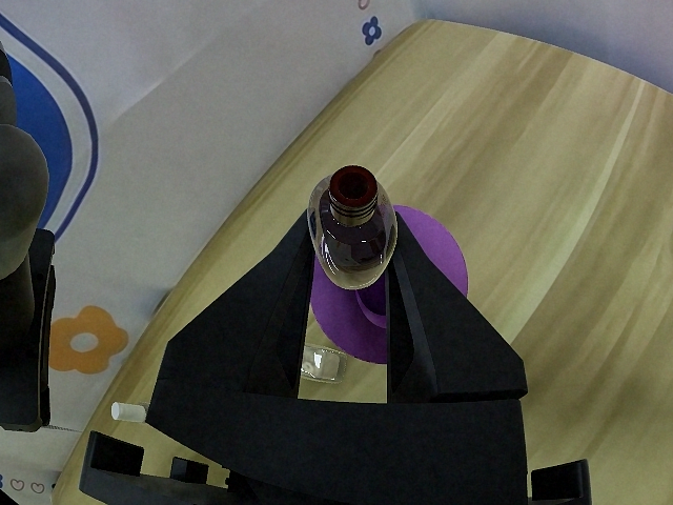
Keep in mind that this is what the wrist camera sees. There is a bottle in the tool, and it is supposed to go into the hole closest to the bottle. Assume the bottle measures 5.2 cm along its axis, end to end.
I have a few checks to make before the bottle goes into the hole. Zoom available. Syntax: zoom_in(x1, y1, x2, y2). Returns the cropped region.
zoom_in(180, 110, 470, 400)
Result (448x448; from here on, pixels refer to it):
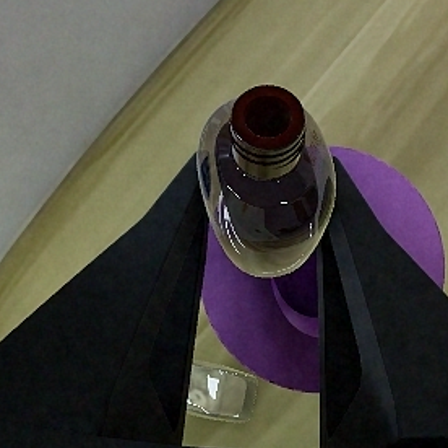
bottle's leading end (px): (263, 217)
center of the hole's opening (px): (324, 272)
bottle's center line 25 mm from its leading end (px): (265, 180)
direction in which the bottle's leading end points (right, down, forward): [0.03, 0.31, 0.95]
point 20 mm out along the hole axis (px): (333, 280)
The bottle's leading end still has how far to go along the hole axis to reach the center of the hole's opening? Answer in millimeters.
Hard to tell when looking along the axis: probably 0 to 14 mm. A look from the side would settle it.
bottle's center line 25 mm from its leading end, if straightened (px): (261, 216)
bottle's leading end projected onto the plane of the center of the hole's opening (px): (264, 217)
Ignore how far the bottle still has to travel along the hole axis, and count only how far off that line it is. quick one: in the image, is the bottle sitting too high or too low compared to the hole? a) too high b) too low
a
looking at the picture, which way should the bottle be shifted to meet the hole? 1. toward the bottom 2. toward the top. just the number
1
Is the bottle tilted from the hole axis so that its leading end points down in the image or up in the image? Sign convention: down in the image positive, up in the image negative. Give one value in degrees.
18
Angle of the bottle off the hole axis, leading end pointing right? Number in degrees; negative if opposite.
-2
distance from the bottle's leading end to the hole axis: 21.9 mm
